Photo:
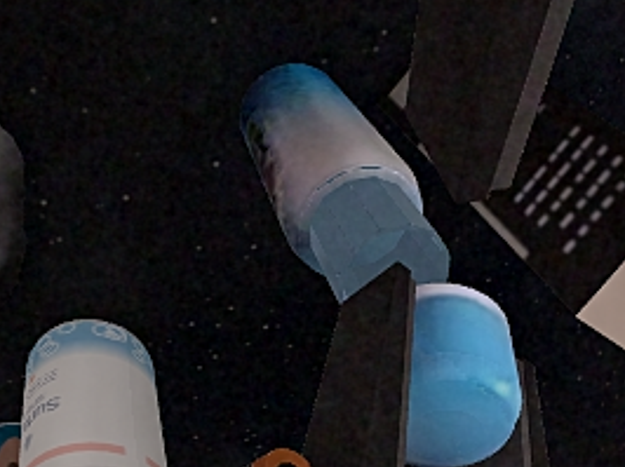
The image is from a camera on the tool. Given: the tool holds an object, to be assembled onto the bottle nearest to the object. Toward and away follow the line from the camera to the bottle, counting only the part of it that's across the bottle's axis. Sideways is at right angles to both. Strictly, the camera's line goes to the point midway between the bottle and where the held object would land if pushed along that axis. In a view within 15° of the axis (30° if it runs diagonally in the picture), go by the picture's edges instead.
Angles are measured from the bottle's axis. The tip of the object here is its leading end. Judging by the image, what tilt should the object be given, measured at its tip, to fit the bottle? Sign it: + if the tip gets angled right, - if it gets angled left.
-19°
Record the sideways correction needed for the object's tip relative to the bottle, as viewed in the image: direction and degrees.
Left, 19°
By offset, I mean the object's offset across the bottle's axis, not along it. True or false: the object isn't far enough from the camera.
False
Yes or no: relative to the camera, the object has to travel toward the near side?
Yes
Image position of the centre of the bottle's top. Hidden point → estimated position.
x=395, y=277
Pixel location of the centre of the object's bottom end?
x=436, y=340
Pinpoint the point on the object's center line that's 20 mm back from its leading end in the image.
x=441, y=396
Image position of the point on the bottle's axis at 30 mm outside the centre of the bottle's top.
x=440, y=347
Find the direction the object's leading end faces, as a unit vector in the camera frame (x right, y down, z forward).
[-0.02, -0.55, 0.83]
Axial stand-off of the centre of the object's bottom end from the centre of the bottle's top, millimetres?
15.3 mm
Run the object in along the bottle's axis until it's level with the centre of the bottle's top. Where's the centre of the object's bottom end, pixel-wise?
x=415, y=306
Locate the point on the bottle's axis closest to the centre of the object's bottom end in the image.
x=416, y=311
